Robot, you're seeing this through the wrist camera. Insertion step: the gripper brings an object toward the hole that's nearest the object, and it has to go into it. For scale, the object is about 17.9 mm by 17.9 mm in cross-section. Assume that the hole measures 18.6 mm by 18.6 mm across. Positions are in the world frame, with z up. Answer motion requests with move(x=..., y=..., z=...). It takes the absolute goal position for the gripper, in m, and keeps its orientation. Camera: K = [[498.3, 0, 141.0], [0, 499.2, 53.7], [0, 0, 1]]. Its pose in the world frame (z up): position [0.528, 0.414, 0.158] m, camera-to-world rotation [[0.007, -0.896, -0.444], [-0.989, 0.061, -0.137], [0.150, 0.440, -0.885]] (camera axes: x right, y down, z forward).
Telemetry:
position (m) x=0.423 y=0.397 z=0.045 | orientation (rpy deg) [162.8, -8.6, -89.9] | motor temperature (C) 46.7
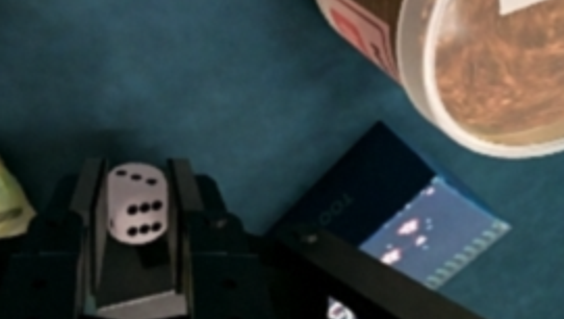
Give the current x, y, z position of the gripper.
x=0.423 y=0.397 z=0.045

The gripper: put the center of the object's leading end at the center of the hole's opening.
move(x=0.413, y=0.388, z=0.043)

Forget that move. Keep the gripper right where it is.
move(x=0.423, y=0.397, z=0.045)
